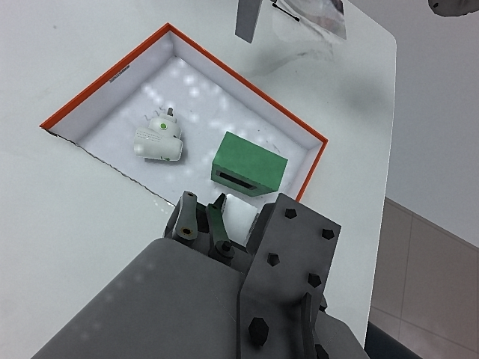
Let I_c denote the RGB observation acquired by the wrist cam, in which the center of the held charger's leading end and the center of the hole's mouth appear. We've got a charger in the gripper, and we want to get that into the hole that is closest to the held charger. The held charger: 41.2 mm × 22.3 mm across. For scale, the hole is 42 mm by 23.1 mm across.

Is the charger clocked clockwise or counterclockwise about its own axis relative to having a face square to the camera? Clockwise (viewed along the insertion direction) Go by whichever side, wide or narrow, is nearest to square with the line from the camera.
clockwise

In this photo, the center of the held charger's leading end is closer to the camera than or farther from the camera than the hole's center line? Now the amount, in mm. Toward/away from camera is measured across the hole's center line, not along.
Can't tell exactly from this view: probably between 9 mm closer and 13 mm farther. I'd look again from closer, or from another side.

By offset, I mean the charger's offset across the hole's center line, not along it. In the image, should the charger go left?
Yes

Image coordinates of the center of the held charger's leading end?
[242, 201]

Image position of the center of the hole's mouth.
[235, 180]

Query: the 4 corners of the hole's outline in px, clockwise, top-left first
[220, 171], [253, 186], [248, 188], [219, 176]

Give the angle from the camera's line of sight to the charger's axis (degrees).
81

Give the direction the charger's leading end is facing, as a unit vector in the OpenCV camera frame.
[0.44, -0.85, 0.29]

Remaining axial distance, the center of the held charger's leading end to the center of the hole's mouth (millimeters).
20 mm

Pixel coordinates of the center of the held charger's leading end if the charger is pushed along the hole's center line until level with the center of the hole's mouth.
[247, 187]
